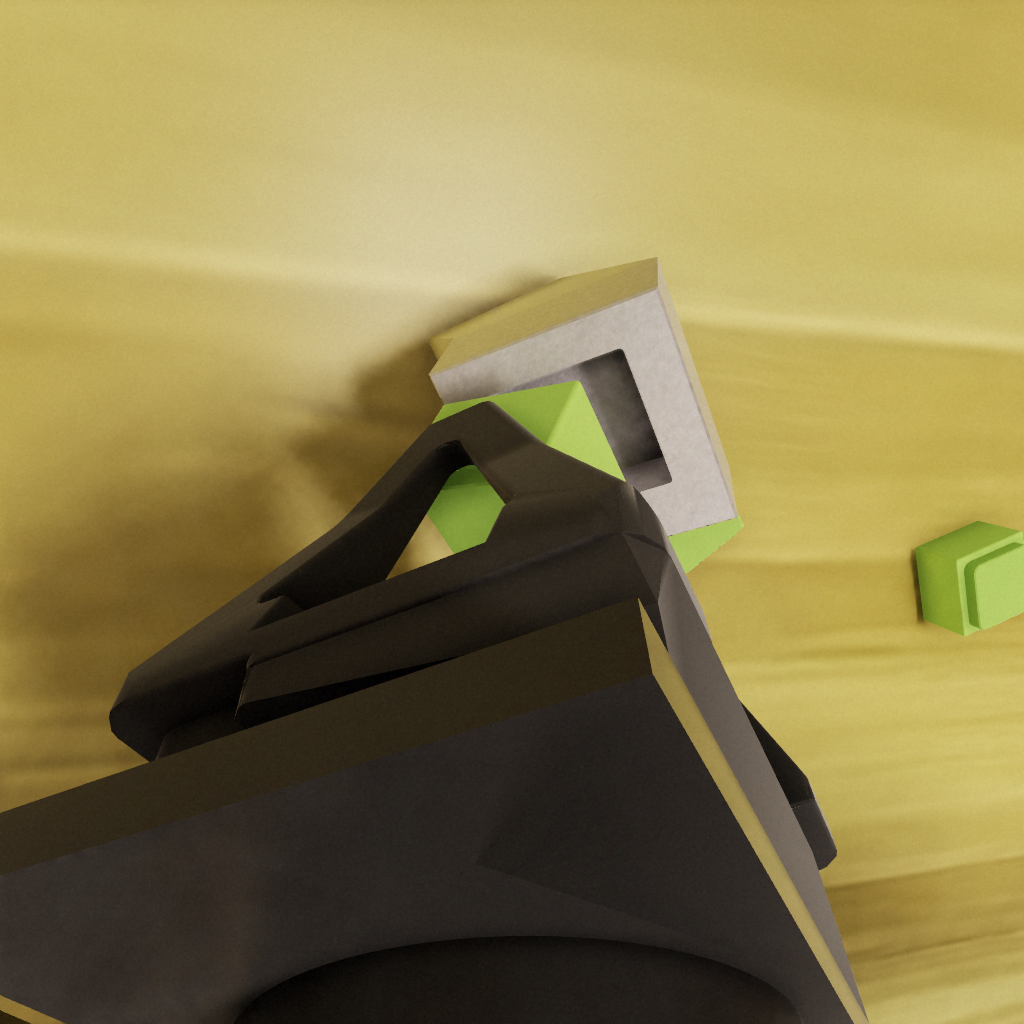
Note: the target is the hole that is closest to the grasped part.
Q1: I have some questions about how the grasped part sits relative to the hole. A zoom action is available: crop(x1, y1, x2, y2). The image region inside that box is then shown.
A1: crop(300, 130, 800, 630)
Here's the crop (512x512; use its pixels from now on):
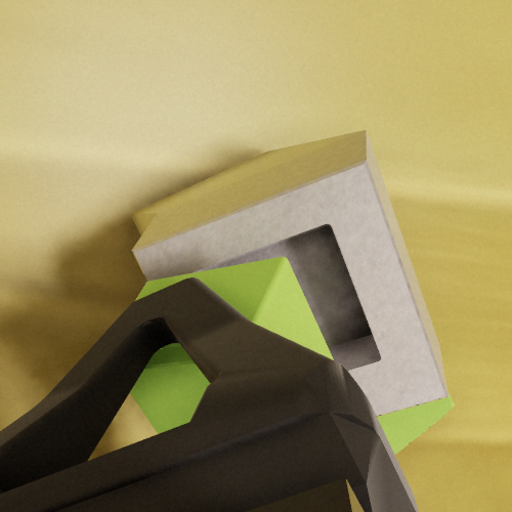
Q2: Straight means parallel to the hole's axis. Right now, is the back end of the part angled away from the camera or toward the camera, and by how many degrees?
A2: Away from the camera, 18 degrees
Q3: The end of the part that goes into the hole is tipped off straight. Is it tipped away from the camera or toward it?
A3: toward
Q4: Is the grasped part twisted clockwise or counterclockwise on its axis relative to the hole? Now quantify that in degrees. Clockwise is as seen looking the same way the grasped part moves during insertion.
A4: Clockwise, 2°
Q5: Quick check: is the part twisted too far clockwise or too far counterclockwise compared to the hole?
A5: clockwise
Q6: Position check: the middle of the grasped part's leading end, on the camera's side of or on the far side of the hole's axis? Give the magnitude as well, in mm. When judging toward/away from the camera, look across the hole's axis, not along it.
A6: Camera's side, 2.8 mm
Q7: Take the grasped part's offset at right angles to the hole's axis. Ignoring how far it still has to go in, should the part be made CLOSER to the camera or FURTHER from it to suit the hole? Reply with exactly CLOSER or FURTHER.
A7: FURTHER
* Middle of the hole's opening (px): (283, 318)
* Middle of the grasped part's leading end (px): (245, 331)
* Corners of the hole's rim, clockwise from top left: (182, 276), (329, 222), (382, 360), (243, 401)
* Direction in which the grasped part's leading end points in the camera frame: [0.34, -0.70, 0.63]
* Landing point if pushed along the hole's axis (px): (254, 299)
